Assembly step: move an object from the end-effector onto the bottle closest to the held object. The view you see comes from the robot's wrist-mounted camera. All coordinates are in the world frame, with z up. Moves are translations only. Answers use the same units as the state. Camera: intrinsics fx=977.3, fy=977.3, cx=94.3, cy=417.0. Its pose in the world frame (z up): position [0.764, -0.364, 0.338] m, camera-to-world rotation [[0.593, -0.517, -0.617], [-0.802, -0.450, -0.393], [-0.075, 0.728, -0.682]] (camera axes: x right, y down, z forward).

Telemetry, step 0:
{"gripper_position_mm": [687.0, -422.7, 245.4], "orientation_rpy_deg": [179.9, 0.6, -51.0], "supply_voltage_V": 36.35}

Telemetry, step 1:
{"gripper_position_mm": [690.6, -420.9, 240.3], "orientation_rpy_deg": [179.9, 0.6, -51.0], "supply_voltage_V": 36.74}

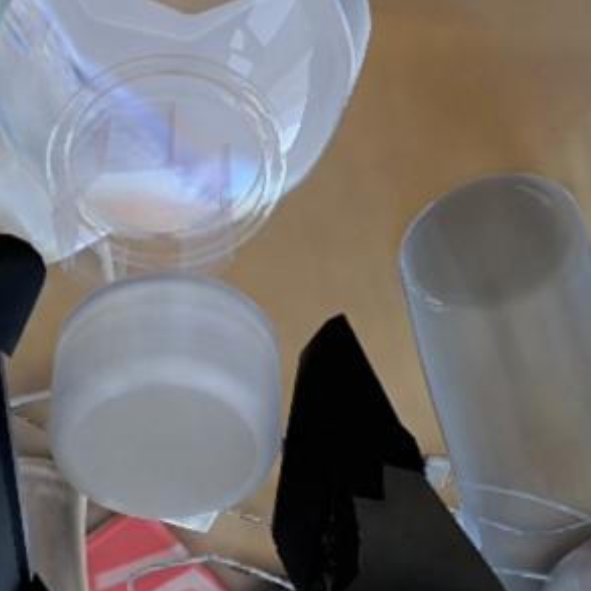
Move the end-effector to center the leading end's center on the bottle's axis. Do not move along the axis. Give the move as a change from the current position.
[9.2, 11.7, 0.0]
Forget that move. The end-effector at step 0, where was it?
[687.0, -422.7, 245.4]
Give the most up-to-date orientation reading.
[179.9, 0.6, -51.0]
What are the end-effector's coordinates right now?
[690.6, -420.9, 240.3]
